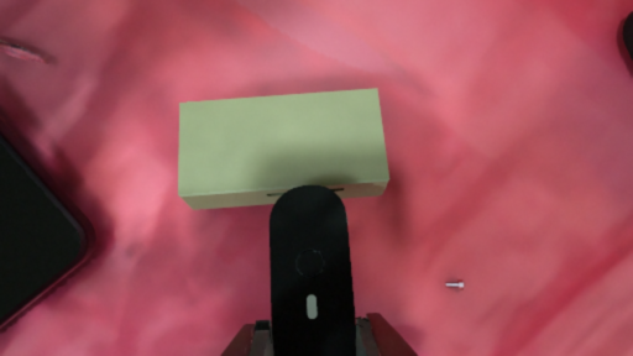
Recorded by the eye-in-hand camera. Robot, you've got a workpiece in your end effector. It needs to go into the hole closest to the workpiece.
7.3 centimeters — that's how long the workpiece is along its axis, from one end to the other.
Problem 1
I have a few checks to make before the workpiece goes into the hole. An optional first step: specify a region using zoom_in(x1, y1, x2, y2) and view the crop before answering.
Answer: zoom_in(140, 66, 430, 356)
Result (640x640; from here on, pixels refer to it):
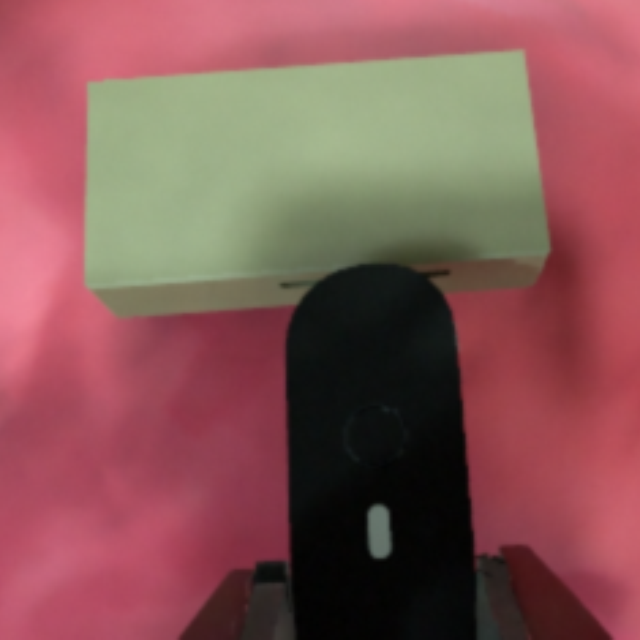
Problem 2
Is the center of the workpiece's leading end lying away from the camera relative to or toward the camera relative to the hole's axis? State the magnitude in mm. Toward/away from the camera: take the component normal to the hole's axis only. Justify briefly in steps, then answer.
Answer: Leading end at (366, 265), hole at (365, 279)
Gap along the axis ≈ 1.1 mm
Pushed straight in, it lands at (365, 255)
Its miss has a component of 23.5 px toward the camera
Scale that way ≈ 2.85 px/mm
Offset = 23.5 / 2.85 = 8.2 mm
So: 8.2 mm toward
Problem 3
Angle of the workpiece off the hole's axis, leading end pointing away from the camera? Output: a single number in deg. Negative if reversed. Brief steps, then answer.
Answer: If it were straight, the workpiece would be seen about 72° from end-on
It's seen about 70° from end-on
Its back end leans 72 - 70 = 2° toward the camera, so its leading end points away from the camera
So: 2
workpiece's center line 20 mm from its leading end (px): (376, 460)
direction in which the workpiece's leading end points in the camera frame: [-0.06, -0.93, 0.35]
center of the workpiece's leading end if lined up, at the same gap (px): (365, 288)
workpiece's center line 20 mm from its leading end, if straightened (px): (380, 461)
